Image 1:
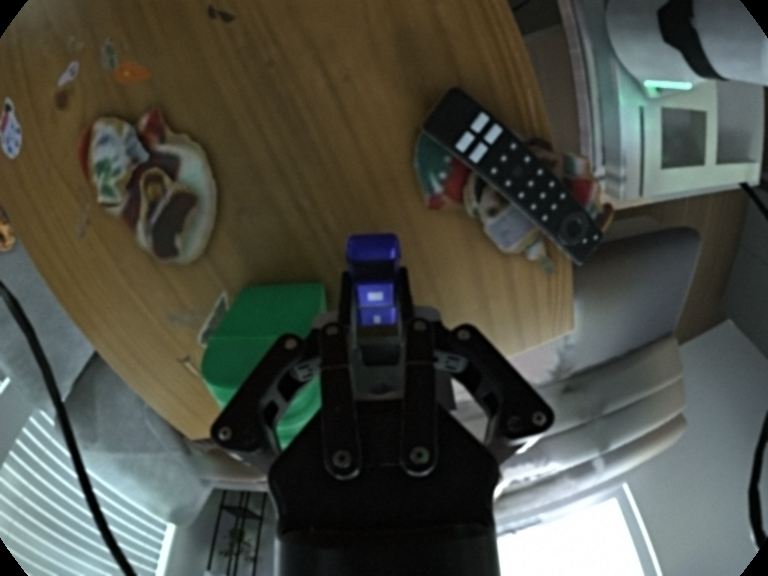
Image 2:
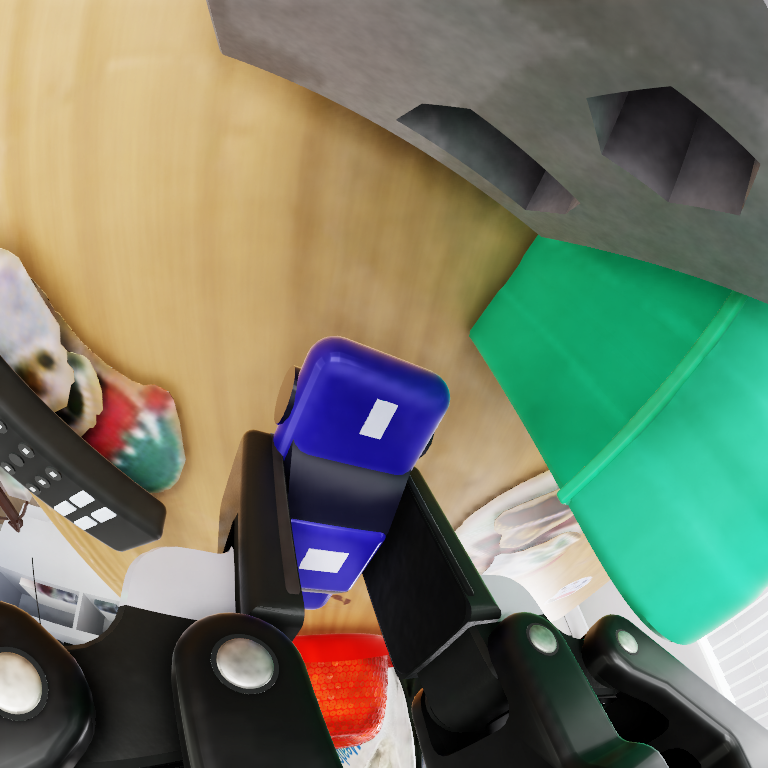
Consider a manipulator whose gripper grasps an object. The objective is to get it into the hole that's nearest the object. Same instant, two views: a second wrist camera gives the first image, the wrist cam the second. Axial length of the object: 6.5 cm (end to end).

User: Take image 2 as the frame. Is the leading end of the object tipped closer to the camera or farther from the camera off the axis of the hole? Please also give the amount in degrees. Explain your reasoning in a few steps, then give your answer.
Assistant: If it were straight, the object would be seen about 102° from end-on
It's seen about 102° from end-on
Its back end leans 102 - 102 = 0°
Answer: 0°
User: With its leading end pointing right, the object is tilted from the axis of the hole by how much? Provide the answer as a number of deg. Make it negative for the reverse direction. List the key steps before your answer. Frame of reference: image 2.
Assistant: Leading end at (393, 357)
30 mm back along its center line: (323, 497)
If it were straight, that would be at (319, 496)
The difference has a component of 3.3 px right
At about 5.29 px/mm, that's 3.3 / 5.29 = 0.6 mm
Its back end leans asin(0.6 / 30) = 1° that way, so its leading end points left
Answer: -1
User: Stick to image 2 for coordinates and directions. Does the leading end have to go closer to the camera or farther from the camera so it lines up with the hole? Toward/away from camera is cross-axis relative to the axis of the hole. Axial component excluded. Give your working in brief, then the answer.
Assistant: Image 2: leading end at (393, 357), hole at (495, 161)
Image 1: leading end at (377, 321), hole at (380, 355)
Let g be the gap along the axis, d the offset away from image 2's camera, and s the offset to the right in image 2
s ≈ 0.5 mm
In image 2 it looks 33.4 mm out along the axis: 0.93 g + 0.37 d = 33.4
In image 1 it looks 20.7 mm out along the axis: 0.54 g + 0.75 d - 0.39 s = 20.7
Solving: g = 34.8 mm, d = 2.8 mm
Answer: closer
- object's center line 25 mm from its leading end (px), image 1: (375, 293)
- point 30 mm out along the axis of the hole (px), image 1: (380, 329)
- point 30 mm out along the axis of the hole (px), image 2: (404, 331)
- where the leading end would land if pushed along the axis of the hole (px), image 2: (495, 168)
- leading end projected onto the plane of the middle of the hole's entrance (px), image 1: (378, 352)
